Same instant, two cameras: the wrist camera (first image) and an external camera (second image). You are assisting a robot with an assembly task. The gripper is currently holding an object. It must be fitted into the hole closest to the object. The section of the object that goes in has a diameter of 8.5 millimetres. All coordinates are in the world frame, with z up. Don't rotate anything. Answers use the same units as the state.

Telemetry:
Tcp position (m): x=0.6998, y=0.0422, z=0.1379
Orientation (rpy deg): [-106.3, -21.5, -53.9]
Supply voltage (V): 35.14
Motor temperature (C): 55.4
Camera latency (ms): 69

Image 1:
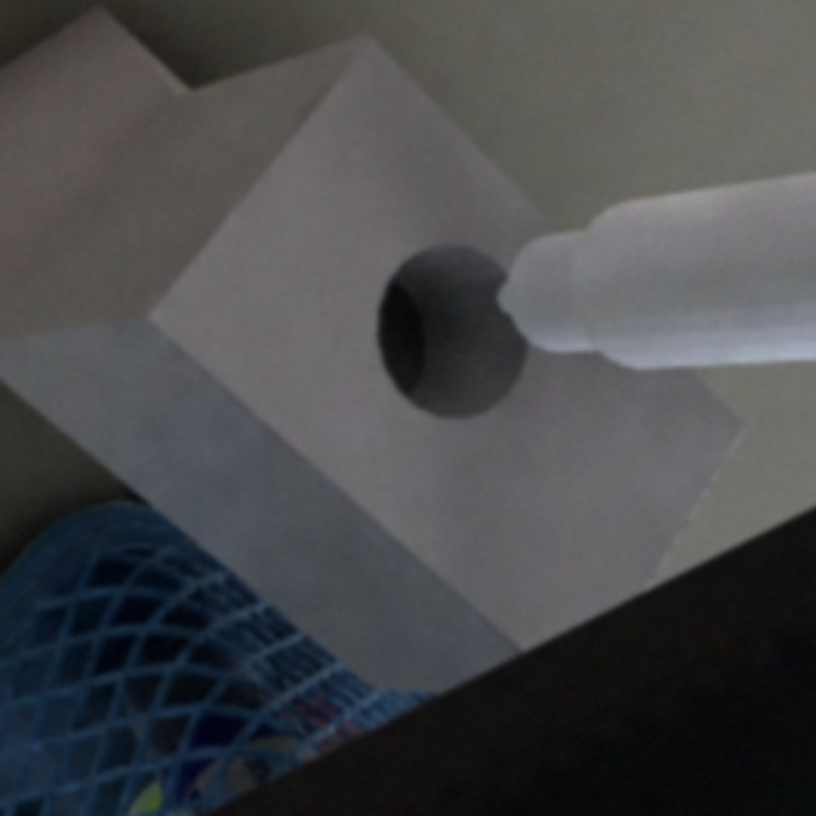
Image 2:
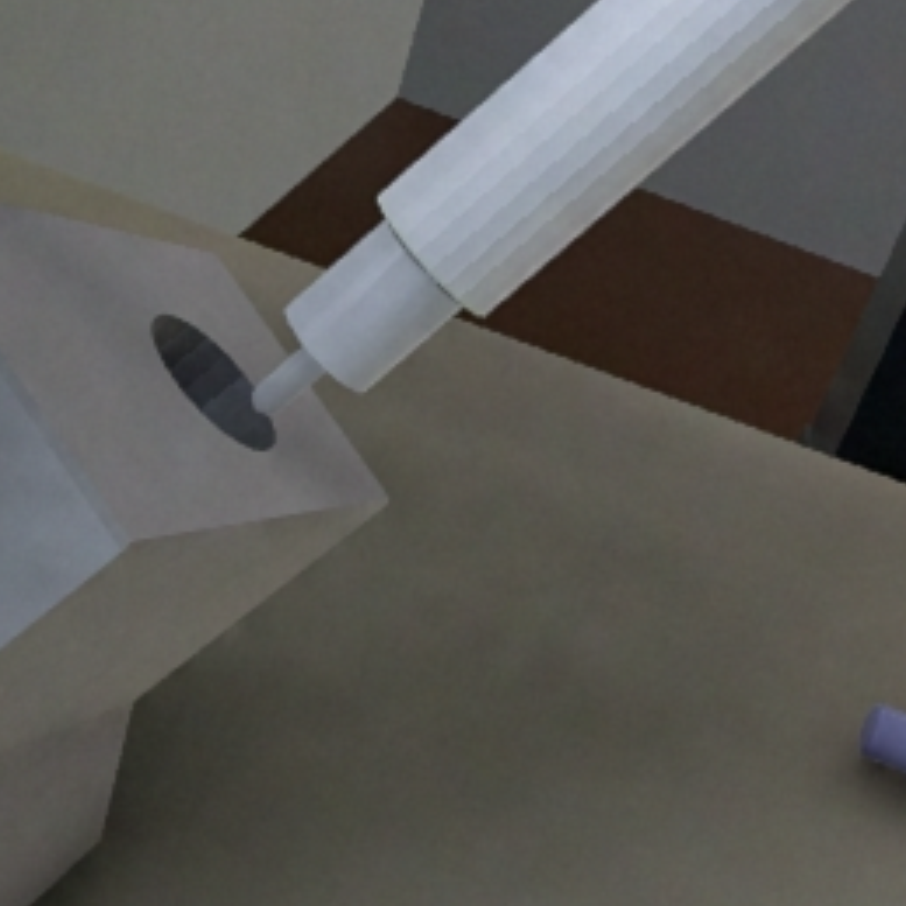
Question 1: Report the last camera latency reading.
69 ms
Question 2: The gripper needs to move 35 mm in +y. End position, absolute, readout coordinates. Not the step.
x=0.6998, y=0.0772, z=0.1379
